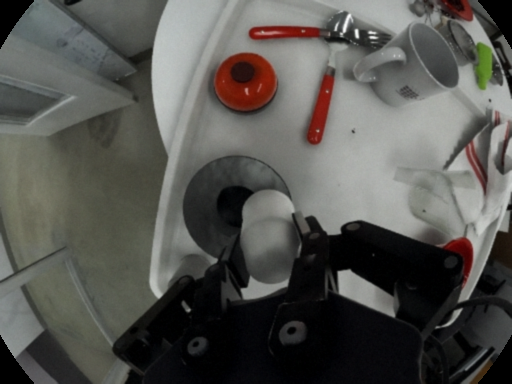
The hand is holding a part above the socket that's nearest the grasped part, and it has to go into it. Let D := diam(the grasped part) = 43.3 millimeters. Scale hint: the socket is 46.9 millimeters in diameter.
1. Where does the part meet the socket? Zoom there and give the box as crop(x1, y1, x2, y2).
crop(170, 130, 350, 310)
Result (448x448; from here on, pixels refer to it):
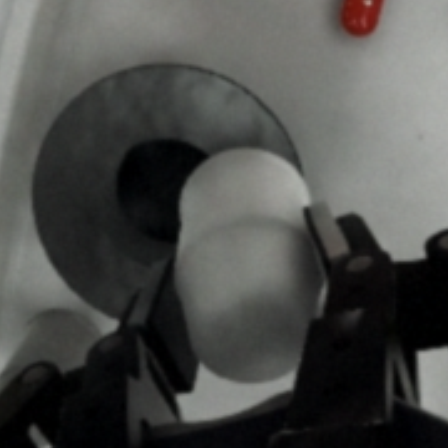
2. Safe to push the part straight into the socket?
Not yet. Tilt the part's rear end 11° up in the image, pivoting on its leading end. Move the part 27.3 mm left. Then push it straight in.
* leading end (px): (245, 208)
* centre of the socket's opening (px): (165, 206)
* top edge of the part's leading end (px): (246, 146)
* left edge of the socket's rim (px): (98, 205)
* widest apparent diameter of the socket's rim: 135 px
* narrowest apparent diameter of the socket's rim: 130 px
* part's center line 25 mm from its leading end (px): (247, 245)
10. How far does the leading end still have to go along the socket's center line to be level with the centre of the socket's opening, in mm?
Hard to tell at this size: about 0 to 9 mm. A closer look would settle it.
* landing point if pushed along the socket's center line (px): (244, 205)
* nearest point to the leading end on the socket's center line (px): (163, 210)
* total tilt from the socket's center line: 11°
